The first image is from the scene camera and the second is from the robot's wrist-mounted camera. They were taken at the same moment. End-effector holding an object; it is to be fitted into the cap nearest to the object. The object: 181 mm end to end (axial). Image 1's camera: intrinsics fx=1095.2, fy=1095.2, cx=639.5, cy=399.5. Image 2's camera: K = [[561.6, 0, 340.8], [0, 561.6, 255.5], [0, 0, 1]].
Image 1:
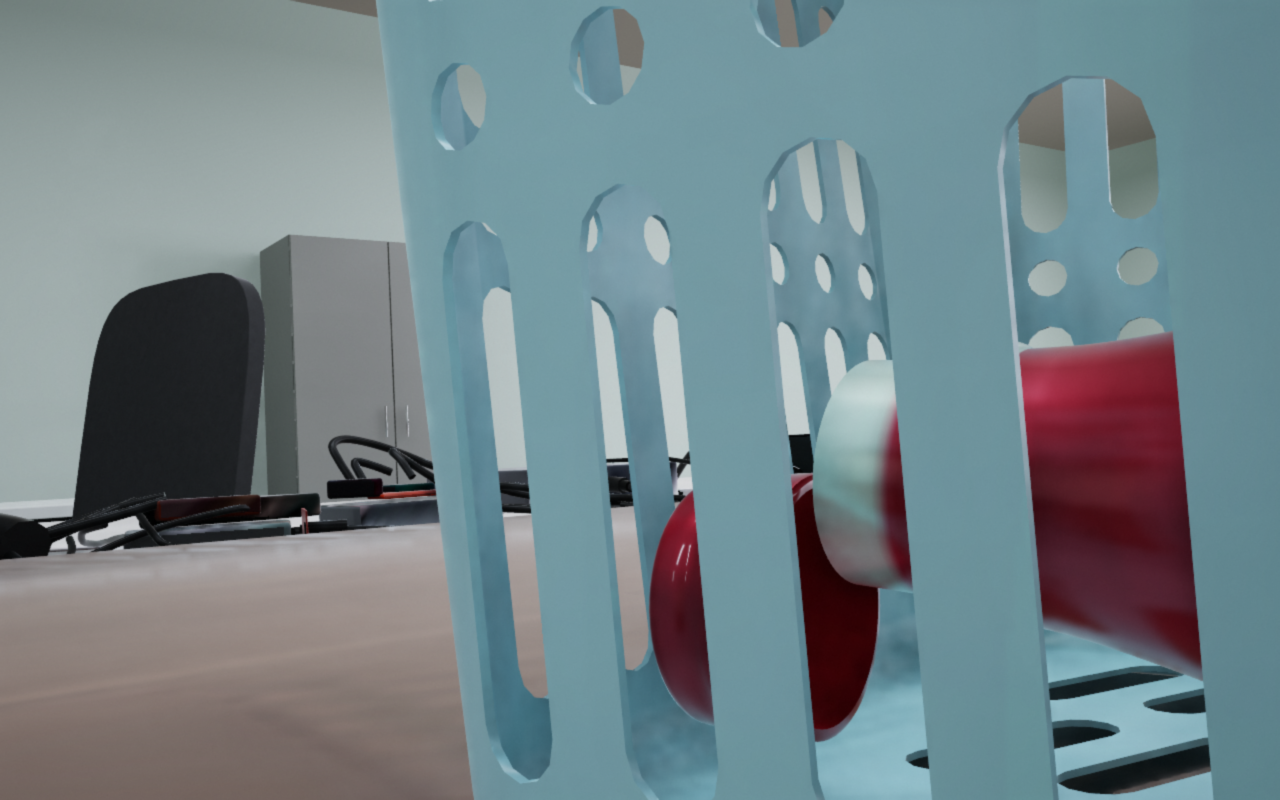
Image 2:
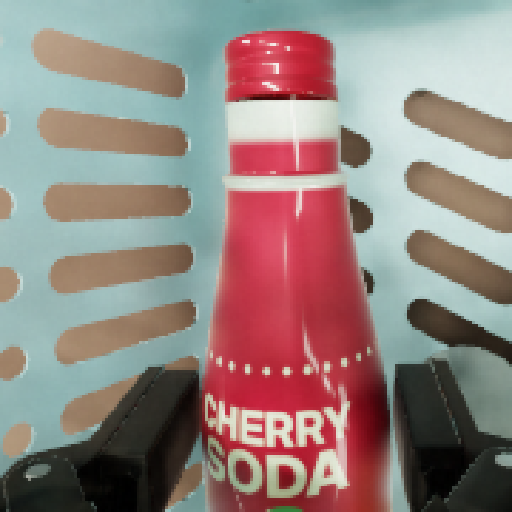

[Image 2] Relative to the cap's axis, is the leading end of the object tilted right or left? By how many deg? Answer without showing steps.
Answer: Right, 1°
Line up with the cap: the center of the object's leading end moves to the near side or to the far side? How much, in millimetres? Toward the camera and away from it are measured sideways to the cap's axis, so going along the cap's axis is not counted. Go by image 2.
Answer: Far side, 18.0 mm
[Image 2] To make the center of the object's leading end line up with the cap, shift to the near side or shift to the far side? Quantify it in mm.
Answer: Far side, 18.0 mm
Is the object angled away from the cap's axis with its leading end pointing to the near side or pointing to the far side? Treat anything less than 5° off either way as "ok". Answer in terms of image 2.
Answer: Near side
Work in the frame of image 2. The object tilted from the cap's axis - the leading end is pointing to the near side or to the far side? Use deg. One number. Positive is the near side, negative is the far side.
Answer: 7
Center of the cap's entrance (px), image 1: [827, 605]
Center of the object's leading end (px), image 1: [871, 472]
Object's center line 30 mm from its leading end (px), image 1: [1116, 492]
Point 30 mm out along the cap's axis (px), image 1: [1081, 618]
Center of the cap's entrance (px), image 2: [282, 104]
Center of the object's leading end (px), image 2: [283, 104]
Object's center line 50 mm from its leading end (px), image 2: [291, 293]
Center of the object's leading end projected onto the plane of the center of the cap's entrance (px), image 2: [282, 91]
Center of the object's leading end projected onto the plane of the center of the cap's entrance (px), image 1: [849, 472]
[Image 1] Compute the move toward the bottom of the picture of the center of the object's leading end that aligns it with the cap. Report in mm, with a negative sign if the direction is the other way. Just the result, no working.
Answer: 16.6
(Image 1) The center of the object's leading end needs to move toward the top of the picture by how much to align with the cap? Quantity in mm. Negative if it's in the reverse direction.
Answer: -16.6
